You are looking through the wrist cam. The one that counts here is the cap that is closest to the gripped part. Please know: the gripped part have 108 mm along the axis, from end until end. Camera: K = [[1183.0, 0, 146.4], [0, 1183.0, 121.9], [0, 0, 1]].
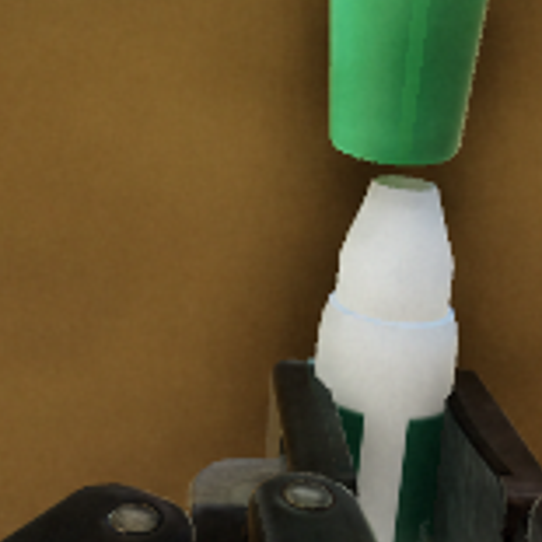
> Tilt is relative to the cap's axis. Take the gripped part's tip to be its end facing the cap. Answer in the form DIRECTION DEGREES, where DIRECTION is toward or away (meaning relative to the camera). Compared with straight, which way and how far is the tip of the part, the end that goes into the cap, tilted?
away 8.3
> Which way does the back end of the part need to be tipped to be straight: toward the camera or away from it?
The back end needs to be tipped away from the camera.
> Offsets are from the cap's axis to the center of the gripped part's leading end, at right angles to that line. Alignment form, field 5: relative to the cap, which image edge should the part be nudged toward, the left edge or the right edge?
Left edge
